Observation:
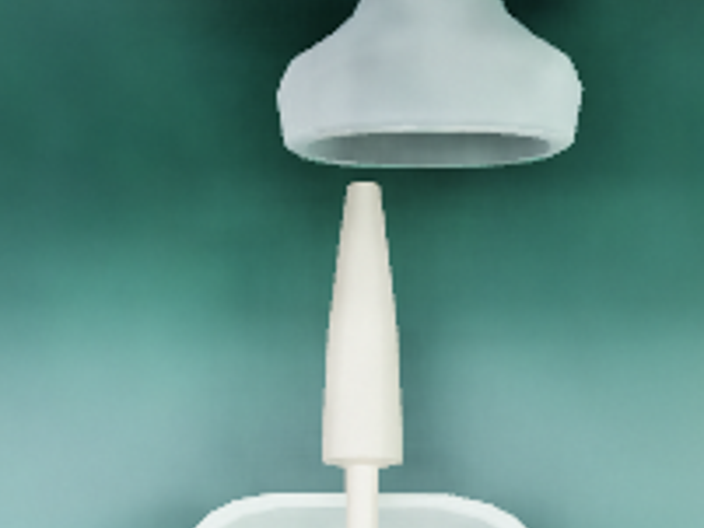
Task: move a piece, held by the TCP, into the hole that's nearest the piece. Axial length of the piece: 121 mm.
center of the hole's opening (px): [427, 147]
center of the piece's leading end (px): [363, 187]
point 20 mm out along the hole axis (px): [426, 366]
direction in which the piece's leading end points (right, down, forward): [0.02, -0.99, 0.15]

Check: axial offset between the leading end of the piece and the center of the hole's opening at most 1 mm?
no
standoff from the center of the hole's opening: 4.4 mm
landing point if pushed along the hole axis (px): [363, 138]
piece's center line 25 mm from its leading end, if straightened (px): [361, 469]

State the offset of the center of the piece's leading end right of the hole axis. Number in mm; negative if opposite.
-5.7

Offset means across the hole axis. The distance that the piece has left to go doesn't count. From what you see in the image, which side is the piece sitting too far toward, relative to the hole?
The left

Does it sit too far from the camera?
No.

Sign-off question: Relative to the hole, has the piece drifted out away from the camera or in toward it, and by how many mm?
In toward the camera, 2.8 mm
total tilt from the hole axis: 5 degrees
